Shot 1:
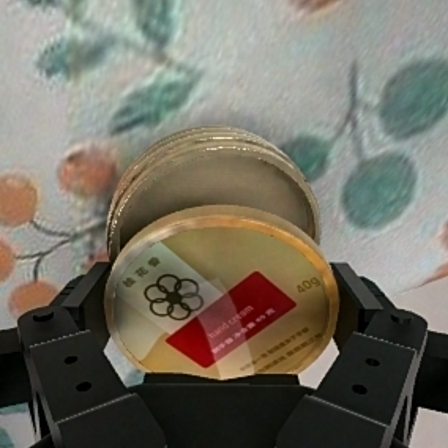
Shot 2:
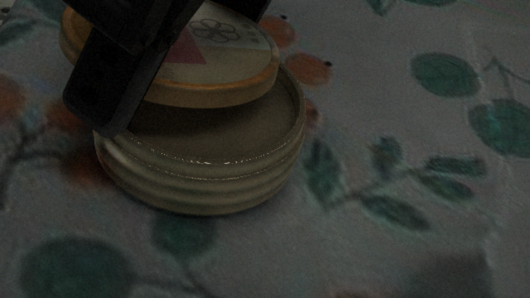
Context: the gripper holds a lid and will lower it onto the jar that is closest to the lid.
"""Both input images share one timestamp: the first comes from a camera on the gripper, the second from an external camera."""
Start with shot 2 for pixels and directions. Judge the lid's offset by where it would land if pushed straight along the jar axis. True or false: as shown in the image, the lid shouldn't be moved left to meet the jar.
True

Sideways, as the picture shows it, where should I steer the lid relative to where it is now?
Further right

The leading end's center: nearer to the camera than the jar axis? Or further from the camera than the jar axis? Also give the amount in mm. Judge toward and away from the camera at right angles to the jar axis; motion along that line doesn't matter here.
8 mm further

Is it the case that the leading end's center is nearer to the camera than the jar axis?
no

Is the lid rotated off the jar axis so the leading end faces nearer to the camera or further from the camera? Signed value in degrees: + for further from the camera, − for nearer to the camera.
-10.9

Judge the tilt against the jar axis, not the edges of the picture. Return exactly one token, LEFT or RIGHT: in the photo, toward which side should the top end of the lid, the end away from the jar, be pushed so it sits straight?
LEFT

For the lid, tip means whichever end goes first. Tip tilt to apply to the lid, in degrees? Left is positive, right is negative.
-3.5°

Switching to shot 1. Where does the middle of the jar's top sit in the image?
[220, 249]

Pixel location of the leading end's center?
[221, 302]

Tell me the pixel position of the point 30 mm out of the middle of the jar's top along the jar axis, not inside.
[241, 309]

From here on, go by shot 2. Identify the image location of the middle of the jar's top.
[203, 91]

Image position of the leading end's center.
[169, 52]

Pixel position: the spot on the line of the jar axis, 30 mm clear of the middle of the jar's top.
[214, 19]

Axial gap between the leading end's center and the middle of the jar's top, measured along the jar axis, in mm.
8 mm

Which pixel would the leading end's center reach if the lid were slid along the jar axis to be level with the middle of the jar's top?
[167, 72]

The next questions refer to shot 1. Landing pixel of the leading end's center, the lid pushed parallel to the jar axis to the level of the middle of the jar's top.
[216, 287]
